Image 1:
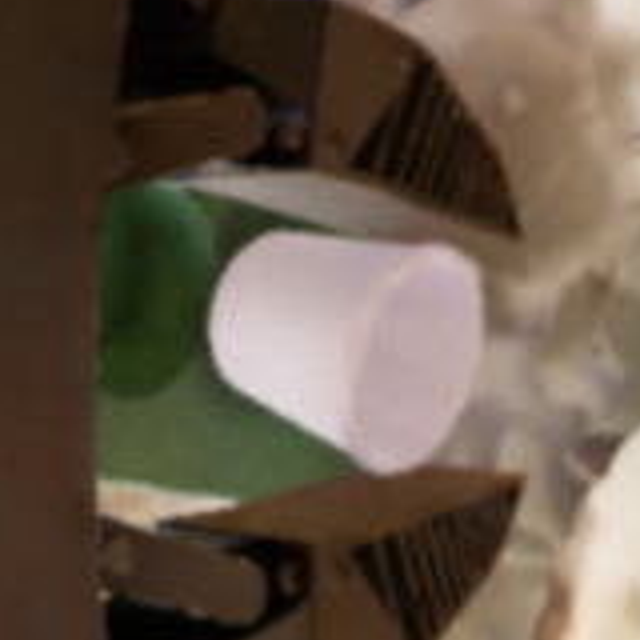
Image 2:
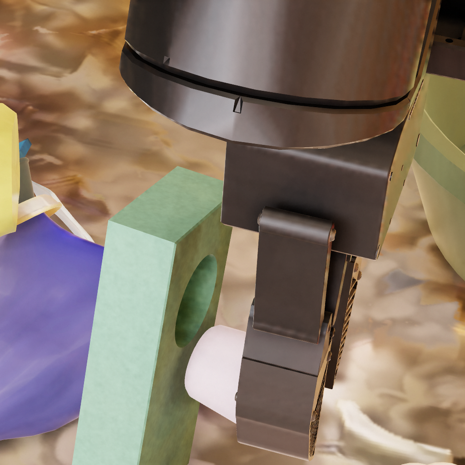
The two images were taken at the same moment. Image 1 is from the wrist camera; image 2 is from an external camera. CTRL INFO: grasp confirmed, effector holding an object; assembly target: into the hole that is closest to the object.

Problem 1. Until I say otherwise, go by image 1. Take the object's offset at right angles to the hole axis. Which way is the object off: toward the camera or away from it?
Away from the camera, 26.2 mm.
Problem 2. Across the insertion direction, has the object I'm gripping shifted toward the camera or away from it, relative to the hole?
It has shifted away from the camera.
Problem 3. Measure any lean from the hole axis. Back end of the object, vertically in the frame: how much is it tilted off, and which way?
5°, down
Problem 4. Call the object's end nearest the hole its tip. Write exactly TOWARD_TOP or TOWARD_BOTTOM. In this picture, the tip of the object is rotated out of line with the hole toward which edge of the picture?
TOWARD_TOP
